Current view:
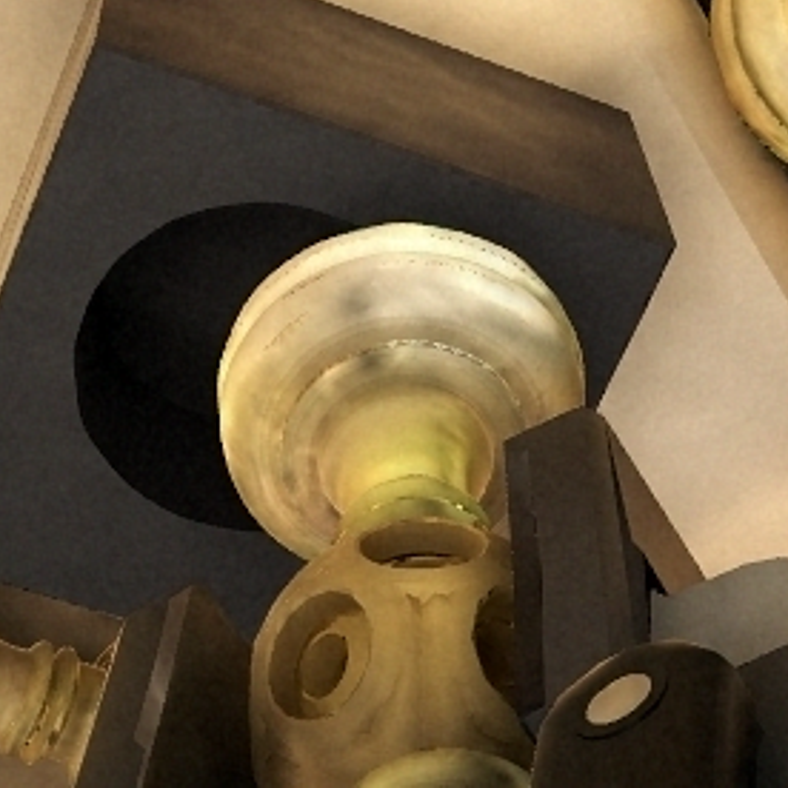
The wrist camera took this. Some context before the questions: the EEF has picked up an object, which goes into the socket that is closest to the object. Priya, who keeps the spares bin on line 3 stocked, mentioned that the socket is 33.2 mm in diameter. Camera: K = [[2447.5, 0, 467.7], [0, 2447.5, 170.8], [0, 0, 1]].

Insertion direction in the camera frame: [-0.08, -0.40, 0.92]
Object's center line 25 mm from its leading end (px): (412, 545)
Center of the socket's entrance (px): (260, 371)
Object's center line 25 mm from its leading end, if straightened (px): (419, 537)
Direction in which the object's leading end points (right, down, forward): [-0.06, -0.42, 0.91]
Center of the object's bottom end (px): (402, 380)
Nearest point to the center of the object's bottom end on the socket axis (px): (259, 438)
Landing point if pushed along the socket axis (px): (395, 316)
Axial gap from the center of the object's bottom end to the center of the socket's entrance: 12 mm
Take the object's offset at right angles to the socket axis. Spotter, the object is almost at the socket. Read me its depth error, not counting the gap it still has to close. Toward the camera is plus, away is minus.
+5 mm
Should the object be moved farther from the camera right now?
Yes
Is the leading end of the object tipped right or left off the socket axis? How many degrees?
1° right
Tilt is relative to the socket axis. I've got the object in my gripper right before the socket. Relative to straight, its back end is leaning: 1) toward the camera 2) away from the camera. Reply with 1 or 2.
2
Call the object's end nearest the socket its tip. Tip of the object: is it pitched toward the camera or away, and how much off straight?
Toward, 2°
